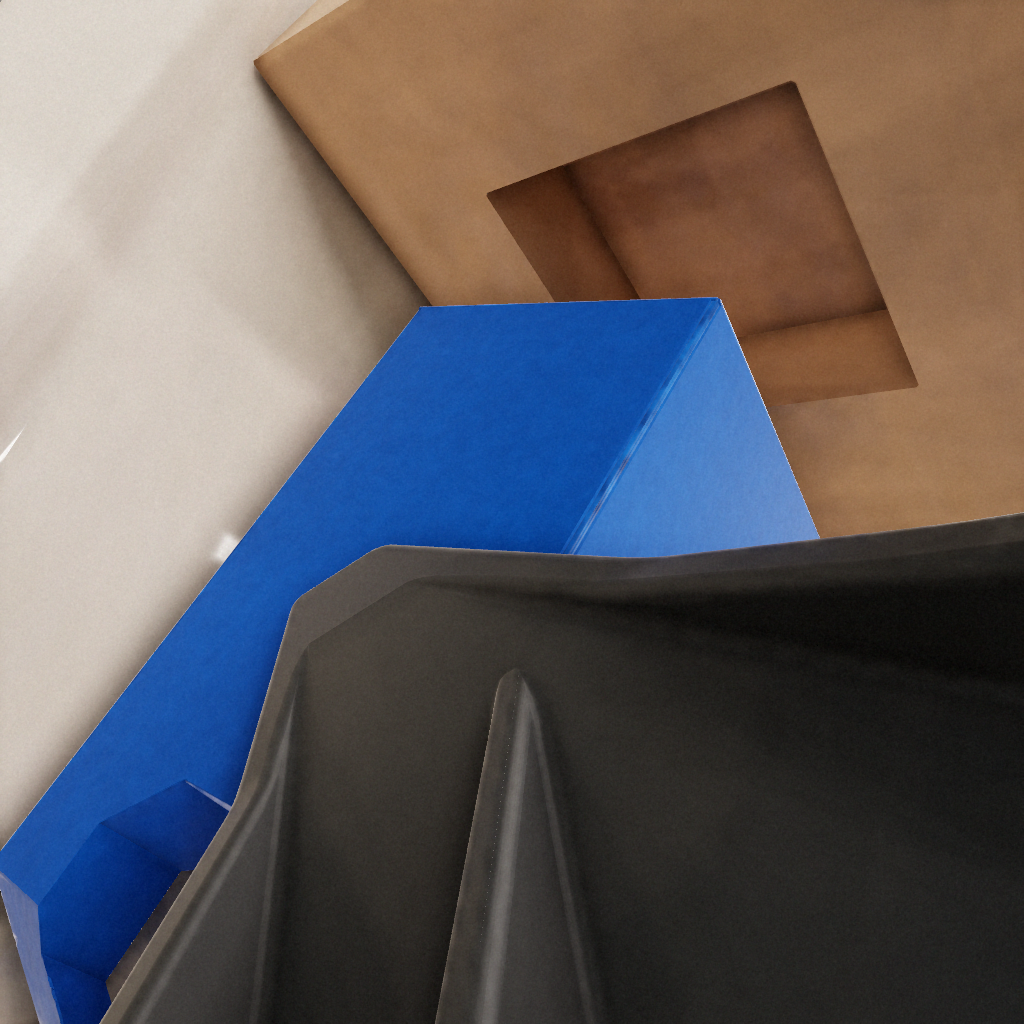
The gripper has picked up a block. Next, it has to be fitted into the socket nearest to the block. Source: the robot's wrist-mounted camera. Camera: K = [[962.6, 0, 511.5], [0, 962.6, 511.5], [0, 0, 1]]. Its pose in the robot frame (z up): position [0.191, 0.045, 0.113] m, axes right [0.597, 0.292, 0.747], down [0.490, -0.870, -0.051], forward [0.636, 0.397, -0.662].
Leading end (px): (623, 432)
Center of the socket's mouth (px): (697, 288)
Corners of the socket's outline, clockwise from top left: (484, 193), (794, 79), (919, 386), (634, 424)
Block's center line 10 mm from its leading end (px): (588, 491)
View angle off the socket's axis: 42.6 deg
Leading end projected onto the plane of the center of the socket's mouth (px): (677, 320)

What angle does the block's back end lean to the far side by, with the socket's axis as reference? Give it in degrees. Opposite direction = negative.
6.1

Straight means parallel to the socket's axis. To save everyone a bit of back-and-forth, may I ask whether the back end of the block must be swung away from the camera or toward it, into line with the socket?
Toward

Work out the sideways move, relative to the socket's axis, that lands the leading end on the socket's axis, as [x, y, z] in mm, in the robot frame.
[-4.4, 0.9, 5.4]

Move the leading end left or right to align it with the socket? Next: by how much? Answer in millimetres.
0.5 mm right

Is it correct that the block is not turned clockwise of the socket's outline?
No

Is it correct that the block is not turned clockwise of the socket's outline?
No

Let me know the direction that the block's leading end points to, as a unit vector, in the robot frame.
[0.18, 0.98, 0.13]

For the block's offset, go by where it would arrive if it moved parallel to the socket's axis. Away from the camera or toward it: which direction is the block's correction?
Toward the camera.

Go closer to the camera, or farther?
Closer.

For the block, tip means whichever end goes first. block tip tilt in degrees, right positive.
4.2

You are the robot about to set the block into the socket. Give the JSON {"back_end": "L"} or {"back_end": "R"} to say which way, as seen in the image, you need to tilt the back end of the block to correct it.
{"back_end": "R"}

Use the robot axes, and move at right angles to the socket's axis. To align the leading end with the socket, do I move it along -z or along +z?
+z
